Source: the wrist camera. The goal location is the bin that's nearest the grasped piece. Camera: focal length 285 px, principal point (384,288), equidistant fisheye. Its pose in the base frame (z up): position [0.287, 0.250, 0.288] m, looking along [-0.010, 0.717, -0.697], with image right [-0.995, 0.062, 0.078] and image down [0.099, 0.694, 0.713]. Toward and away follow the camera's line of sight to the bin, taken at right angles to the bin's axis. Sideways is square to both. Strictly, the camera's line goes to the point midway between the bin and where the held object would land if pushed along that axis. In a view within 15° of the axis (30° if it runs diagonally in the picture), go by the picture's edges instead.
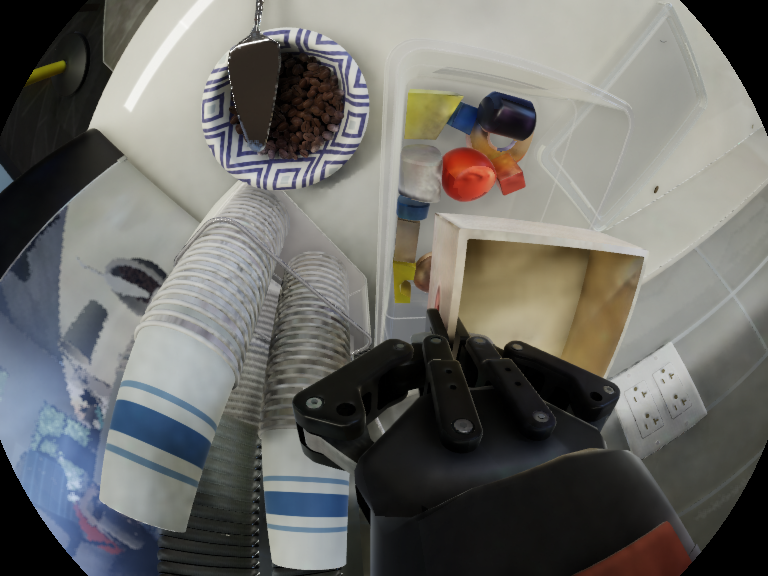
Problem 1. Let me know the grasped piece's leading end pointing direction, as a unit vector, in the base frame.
[-0.04, 0.41, -0.91]
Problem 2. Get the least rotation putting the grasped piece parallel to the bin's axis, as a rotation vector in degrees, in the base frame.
[-24, -2, 0]
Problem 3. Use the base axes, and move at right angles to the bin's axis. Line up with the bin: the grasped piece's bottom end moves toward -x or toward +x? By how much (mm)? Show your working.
Move to the right ≈ 2.2 mm, along [-0.85, -0.52, 0.00]
Move further from the camera ≈ 1.7 mm, along [-0.52, 0.85, 0.00]
x: 2.2 × -0.85 + 1.7 × -0.52 = -2.8 mm
=> 2.8 mm -x
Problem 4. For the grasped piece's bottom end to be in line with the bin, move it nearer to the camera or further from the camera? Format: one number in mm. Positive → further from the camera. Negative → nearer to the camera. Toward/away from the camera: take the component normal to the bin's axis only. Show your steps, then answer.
Leading end at (511,306), bin at (493,263)
Gap along the axis ≈ 50.3 mm
Pushed straight in, it lands at (490,263)
Its miss has a component of 1.3 px nearer to the camera
Scale that way ≈ 0.77 px/mm
Offset = 1.3 / 0.77 = 1.7 mm
=> 1.7
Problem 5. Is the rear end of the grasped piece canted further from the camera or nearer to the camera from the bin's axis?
Nearer
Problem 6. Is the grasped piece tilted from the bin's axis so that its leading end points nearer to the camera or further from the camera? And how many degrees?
22 deg further
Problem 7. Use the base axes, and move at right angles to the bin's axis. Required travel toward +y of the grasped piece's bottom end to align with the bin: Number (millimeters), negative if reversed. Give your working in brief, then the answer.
Move to the right ≈ 2.2 mm, along [-0.85, -0.52, 0.00]
Move further from the camera ≈ 1.7 mm, along [-0.52, 0.85, 0.00]
y: 2.2 × -0.52 + 1.7 × 0.85 = 0.3 mm
=> 0.3
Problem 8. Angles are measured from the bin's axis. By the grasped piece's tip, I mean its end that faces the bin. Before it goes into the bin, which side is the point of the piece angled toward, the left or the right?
It's angled toward the left.
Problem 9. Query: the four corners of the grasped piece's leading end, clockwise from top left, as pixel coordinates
(434,212), (594,230), (556,369), (419,378)
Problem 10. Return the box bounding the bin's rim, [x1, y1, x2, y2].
[381, 48, 633, 362]
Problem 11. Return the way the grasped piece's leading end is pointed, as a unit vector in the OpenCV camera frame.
[-0.01, -0.37, 0.93]
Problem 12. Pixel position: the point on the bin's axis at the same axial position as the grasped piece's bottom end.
(514,306)
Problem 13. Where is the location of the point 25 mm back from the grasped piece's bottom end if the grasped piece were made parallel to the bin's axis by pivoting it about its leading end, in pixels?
(523,333)
